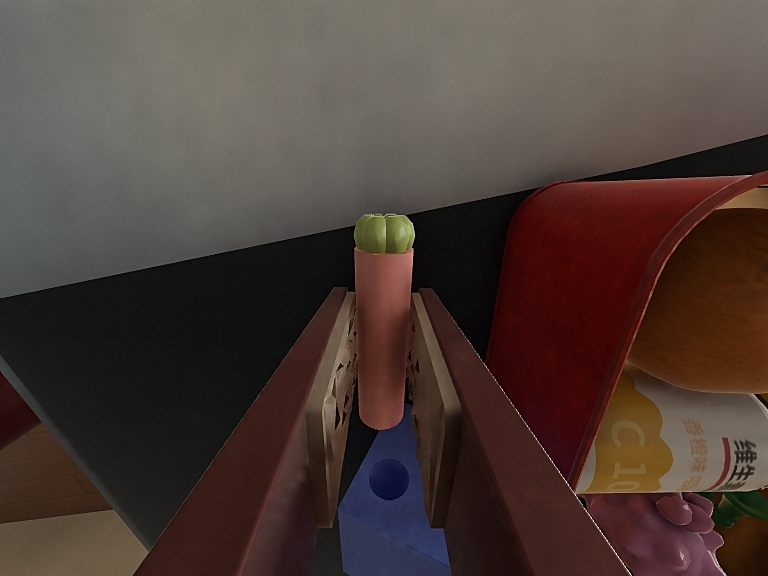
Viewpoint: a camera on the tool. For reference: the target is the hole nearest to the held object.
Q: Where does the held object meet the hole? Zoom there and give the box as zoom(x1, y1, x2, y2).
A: zoom(200, 160, 610, 570)
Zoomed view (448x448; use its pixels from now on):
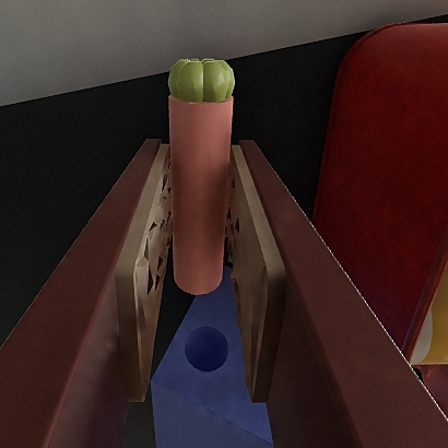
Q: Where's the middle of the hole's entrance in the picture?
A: (206, 347)
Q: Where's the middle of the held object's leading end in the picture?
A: (198, 278)
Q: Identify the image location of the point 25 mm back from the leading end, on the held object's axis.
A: (199, 195)
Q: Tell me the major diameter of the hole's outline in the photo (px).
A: 45
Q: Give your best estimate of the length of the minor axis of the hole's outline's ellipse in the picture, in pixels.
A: 44
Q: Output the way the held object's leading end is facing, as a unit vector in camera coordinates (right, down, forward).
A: [-0.02, 0.94, 0.34]
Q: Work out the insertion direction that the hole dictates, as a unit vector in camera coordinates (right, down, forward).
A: [0.00, 0.94, 0.35]
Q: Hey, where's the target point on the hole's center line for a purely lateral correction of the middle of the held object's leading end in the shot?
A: (207, 264)
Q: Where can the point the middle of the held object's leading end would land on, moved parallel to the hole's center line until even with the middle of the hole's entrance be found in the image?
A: (197, 364)
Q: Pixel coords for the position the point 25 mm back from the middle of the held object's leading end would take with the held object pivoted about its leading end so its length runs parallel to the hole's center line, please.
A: (198, 195)
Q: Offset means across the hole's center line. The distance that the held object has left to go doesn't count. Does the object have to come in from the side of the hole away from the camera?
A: No
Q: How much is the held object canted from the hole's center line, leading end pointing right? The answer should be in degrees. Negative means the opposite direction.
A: -1
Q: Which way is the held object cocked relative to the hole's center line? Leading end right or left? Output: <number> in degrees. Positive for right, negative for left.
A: -1
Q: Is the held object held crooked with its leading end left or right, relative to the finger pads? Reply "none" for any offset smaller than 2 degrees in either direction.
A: none
